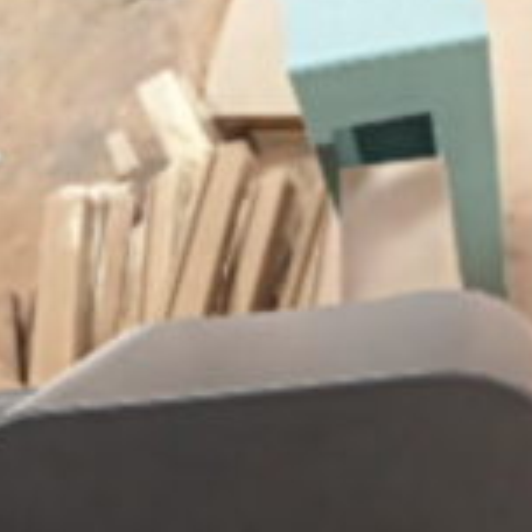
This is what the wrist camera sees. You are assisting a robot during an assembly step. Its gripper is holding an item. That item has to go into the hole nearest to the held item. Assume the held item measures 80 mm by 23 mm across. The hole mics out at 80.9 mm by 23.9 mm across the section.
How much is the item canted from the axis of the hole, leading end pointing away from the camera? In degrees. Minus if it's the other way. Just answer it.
9

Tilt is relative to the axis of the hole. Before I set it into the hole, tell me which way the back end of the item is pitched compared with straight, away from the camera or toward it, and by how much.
Toward the camera by 9°

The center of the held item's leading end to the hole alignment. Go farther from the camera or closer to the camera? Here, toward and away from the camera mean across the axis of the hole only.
Farther

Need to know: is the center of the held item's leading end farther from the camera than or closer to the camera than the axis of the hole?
Closer

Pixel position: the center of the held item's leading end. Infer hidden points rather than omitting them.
(413, 272)

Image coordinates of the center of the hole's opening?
(402, 211)

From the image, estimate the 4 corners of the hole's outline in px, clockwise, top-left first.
(330, 129), (431, 111), (458, 275), (380, 288)

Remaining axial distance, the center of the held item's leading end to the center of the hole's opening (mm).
21.7 mm

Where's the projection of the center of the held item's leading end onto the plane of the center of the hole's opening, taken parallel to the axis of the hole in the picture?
(402, 201)
